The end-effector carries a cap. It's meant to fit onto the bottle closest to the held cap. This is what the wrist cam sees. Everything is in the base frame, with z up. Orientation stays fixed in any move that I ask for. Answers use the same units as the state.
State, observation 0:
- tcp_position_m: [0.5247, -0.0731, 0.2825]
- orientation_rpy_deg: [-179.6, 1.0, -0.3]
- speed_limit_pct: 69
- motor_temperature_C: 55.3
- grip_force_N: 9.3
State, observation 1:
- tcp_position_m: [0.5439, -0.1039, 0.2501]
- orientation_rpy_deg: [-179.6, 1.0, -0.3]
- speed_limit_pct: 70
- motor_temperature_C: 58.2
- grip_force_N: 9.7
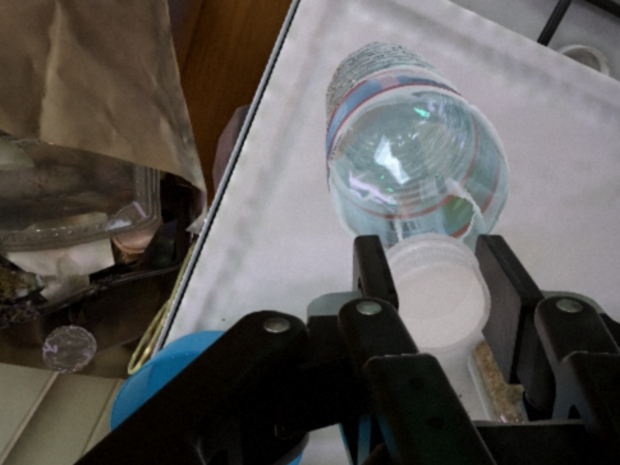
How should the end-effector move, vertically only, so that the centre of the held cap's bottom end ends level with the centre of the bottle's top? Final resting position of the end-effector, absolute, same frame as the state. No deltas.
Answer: [0.5439, -0.1039, 0.2337]
